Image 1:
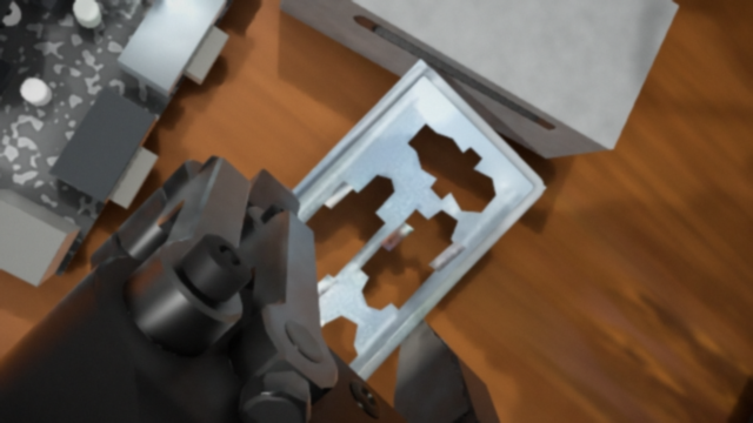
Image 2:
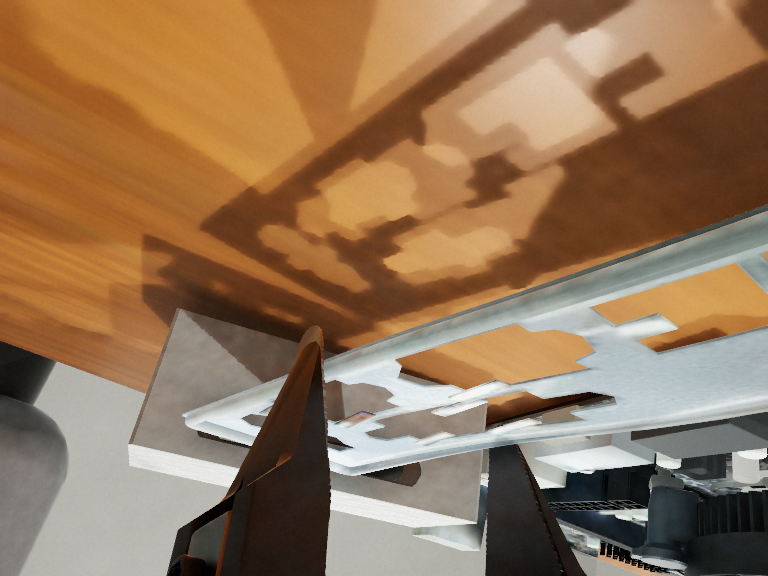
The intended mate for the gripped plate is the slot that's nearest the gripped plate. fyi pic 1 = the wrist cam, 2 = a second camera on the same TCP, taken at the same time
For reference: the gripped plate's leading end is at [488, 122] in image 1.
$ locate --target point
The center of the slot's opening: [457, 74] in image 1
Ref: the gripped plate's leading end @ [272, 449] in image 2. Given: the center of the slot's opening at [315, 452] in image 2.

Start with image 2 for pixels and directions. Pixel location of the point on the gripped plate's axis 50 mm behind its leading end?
[399, 418]
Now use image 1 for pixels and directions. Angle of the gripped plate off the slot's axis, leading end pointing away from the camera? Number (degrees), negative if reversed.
1
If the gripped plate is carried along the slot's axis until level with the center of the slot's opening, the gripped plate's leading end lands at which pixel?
[501, 94]
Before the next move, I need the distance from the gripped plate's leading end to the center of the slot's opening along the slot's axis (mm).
8.5 mm
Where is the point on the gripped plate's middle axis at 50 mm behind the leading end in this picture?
[361, 254]
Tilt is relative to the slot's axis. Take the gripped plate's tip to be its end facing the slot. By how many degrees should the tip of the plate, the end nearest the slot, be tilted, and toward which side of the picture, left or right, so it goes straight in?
18° to the left
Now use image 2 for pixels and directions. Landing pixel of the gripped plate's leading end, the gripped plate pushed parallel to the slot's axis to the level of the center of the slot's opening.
[266, 453]
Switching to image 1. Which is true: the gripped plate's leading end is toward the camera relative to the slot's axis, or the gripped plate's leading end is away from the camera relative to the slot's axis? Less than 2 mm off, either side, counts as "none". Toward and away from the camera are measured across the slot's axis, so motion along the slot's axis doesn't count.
none
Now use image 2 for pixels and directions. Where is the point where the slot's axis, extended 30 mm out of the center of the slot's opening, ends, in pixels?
[348, 435]
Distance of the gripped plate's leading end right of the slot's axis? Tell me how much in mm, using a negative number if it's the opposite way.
-13.4
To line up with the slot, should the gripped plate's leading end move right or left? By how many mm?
right, 13.4 mm
